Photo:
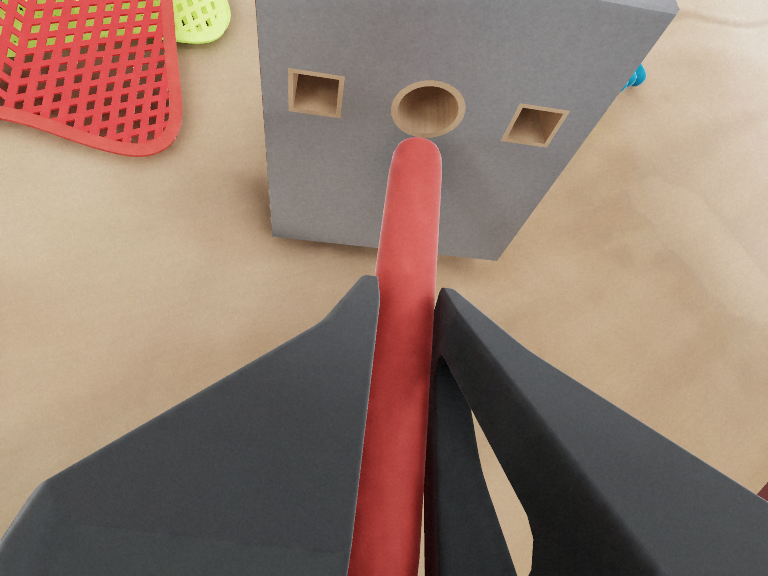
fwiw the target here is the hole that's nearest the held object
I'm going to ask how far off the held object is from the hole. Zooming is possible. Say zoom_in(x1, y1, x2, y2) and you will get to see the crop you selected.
zoom_in(290, 0, 570, 280)
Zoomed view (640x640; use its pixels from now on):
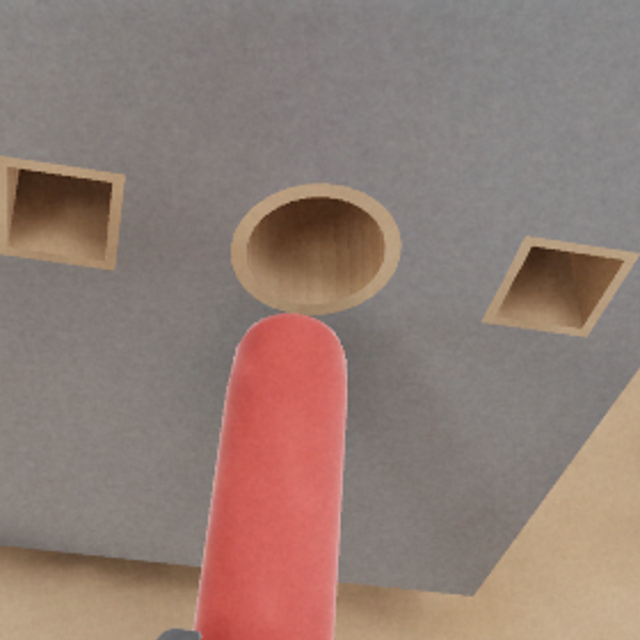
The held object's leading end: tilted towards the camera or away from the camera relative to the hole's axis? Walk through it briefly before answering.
If it were straight, the held object would be seen about 48° from end-on
It's seen about 46° from end-on
Its rear end leans 48 - 46 = 2° towards the camera, so its leading end points away from the camera
Answer: away
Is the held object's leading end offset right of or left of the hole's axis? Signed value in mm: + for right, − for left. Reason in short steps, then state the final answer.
Leading end at (291, 348), hole at (315, 253)
Gap along the axis ≈ 14.6 mm
Pushed straight in, it lands at (290, 253)
Its miss has a component of 24.5 px left
Scale that way ≈ 8.52 px/mm
Offset = 24.5 / 8.52 = 2.9 mm
Answer: -2.9
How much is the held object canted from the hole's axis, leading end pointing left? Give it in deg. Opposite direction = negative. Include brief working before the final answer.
Leading end at (291, 348)
30 mm back along its center line: (269, 573)
If it were straight, that would be at (292, 578)
The difference has a component of 22.4 px left
At about 10.04 px/mm, that's 22.4 / 10.04 = 2.2 mm
Its rear end leans asin(2.2 / 30) = 4° that way, so its leading end points right
Answer: -4
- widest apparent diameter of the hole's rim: 139 px
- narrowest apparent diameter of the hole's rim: 107 px
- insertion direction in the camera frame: [0.03, -0.89, 0.46]
